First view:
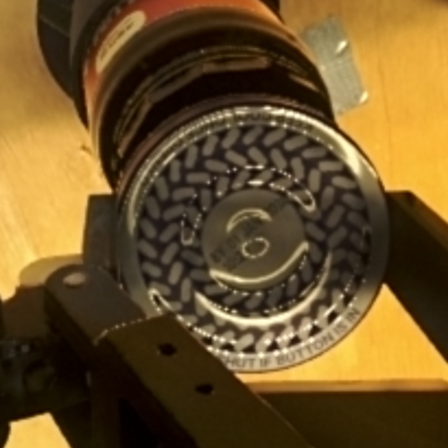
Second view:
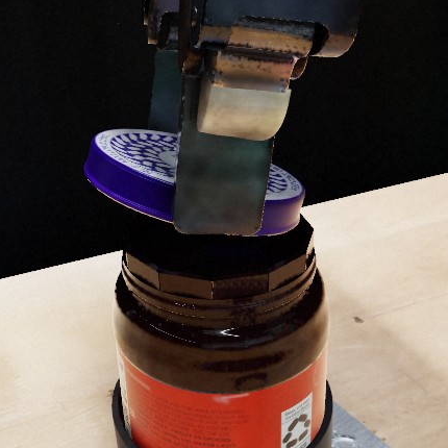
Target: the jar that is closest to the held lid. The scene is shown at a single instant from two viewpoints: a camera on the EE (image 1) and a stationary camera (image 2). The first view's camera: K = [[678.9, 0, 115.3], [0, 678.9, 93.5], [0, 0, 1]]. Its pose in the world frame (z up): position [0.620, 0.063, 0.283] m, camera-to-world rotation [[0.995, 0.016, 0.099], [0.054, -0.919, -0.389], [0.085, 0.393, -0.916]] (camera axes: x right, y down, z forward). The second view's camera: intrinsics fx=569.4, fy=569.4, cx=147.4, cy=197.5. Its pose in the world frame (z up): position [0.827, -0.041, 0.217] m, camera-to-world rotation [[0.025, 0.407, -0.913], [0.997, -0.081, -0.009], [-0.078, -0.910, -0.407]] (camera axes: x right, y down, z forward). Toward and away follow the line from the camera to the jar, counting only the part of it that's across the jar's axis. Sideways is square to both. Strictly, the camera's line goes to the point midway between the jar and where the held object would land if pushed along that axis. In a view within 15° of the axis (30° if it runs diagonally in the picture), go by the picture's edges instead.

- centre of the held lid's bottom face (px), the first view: (245, 228)
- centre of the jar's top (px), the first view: (234, 173)
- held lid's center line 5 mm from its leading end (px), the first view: (250, 235)
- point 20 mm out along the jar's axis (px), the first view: (255, 217)
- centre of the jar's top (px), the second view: (215, 229)
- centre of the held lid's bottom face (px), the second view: (191, 190)
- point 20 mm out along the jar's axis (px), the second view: (213, 169)
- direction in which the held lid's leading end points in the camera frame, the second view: [-0.21, 0.93, 0.31]
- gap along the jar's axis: 14.2 mm
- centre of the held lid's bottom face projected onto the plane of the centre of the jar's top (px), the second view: (193, 231)
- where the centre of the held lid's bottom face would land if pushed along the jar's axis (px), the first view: (231, 197)
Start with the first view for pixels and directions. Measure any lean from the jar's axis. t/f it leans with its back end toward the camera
true
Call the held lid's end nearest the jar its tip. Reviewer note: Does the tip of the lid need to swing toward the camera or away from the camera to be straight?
The tip needs to swing 17° toward the camera.
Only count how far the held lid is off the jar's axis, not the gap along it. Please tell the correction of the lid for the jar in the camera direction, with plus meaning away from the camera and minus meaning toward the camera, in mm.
-6.4 mm
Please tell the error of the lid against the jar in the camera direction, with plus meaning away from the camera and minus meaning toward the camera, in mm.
+6.4 mm
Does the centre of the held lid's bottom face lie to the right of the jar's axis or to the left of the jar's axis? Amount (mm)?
3.1 mm left
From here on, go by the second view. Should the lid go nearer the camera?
No
